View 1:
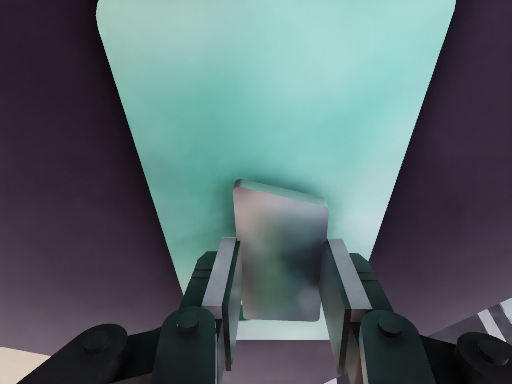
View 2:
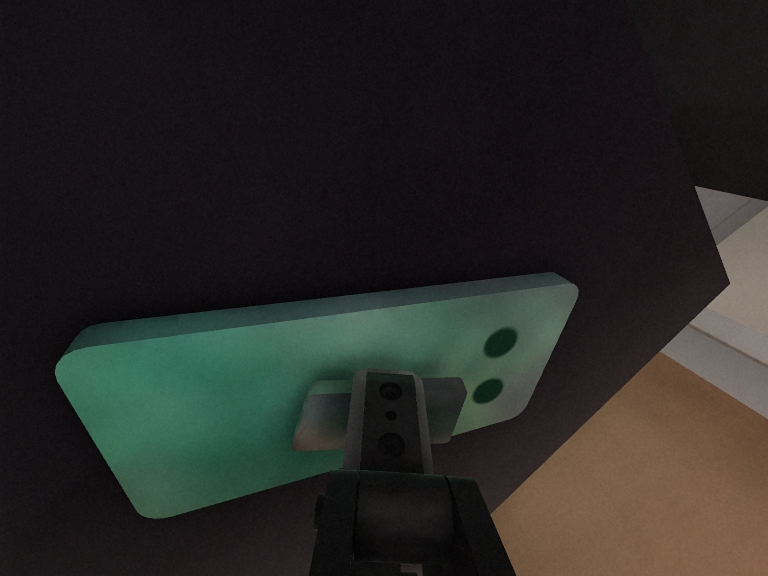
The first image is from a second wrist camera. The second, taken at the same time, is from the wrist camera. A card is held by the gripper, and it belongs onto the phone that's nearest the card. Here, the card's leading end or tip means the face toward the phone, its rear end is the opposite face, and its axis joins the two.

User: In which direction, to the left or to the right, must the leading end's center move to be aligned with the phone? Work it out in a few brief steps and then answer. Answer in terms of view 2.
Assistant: Leading end at [375, 408], phone at [378, 395]
Gap along the axis ≈ 8.0 mm
Pushed straight on, it lands at [369, 391]
Its miss has a component of 7.3 px to the left
Scale that way ≈ 2.63 px/mm
Offset = 7.3 / 2.63 = 2.8 mm
Answer: right
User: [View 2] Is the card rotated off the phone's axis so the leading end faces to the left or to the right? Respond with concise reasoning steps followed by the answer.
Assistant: Leading end at [375, 408]
10 mm back along its center line: [378, 433]
If it were straight, that would be at [385, 431]
The difference has a component of 7.0 px to the left
At about 3.03 px/mm, that's 7.0 / 3.03 = 2.3 mm
Its rear end leans asin(2.3 / 10) = 13° that way, so its leading end points to the right
Answer: right
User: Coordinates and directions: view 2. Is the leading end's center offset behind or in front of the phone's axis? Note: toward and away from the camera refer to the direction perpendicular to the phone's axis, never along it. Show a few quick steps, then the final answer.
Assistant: View 2: leading end at [375, 408], phone at [378, 395]
View 1: leading end at [280, 252], phone at [270, 242]
Let g be the gap along the axis, d the offset away from view 2's camera, and s the offset to the right in view 2
s ≈ -2.8 mm
In view 2 it looks 3.5 mm out along the axis: 0.78 g + 0.62 d + 0.01 s = 3.5
In view 1 it looks 3.4 mm across the axis (right is positive): -0.96 d + 0.29 s = 3.4
Solving: g = 8.0 mm, d = -4.4 mm
Answer: in front
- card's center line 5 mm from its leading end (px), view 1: [281, 261]
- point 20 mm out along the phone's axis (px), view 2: [397, 439]
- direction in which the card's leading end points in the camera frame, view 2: [-0.10, -0.52, 0.85]
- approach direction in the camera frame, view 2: [-0.34, -0.48, 0.81]
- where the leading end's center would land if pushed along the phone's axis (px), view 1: [279, 235]
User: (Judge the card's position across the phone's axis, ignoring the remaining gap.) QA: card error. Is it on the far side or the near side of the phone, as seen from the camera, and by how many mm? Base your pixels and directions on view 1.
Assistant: Near side, 3.9 mm
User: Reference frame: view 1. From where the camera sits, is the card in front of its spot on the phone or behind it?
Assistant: in front
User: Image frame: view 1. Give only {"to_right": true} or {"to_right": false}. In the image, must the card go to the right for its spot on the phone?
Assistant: {"to_right": false}
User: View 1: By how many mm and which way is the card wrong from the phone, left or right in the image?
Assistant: 3.5 mm right
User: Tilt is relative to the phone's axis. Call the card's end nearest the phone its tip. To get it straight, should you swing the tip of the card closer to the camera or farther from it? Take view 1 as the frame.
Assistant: closer
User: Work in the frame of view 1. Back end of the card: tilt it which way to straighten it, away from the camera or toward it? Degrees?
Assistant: Away from the camera, 14°
